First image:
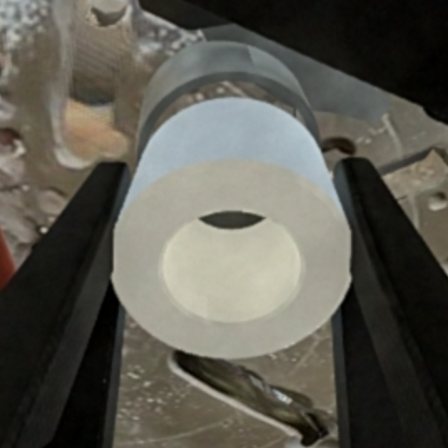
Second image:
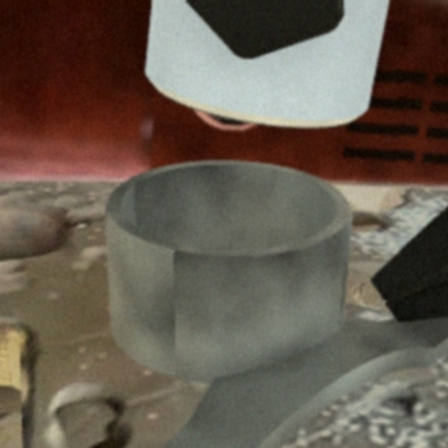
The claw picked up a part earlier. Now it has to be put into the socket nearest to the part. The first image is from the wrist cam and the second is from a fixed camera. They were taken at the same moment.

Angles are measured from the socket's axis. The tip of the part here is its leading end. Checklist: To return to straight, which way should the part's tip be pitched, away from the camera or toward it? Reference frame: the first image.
The tip should be pitched 7° toward the camera.
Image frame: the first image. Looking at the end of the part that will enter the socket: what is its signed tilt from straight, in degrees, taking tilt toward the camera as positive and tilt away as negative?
-7°
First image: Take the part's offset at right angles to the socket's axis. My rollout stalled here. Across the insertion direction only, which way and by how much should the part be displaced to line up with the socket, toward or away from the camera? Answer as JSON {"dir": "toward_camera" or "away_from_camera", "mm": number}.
{"dir": "away_from_camera", "mm": 4}
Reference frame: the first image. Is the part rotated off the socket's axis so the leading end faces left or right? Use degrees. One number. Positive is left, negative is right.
-3
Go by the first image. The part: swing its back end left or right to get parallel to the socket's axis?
right
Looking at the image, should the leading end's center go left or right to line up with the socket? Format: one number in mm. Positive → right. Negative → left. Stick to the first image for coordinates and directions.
0
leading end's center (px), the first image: (231, 182)
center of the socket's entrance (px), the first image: (229, 156)
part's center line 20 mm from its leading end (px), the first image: (231, 232)
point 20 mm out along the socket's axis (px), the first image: (237, 205)
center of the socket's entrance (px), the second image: (230, 203)
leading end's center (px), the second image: (256, 96)
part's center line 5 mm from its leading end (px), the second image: (261, 64)
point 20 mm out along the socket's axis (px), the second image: (232, 82)
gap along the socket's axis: 18 mm
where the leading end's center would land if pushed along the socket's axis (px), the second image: (253, 202)
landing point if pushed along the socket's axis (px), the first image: (225, 141)
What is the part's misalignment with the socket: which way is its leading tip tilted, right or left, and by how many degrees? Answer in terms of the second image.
Left, 7 degrees
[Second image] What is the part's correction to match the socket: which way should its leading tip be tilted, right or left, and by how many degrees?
Right, 7 degrees
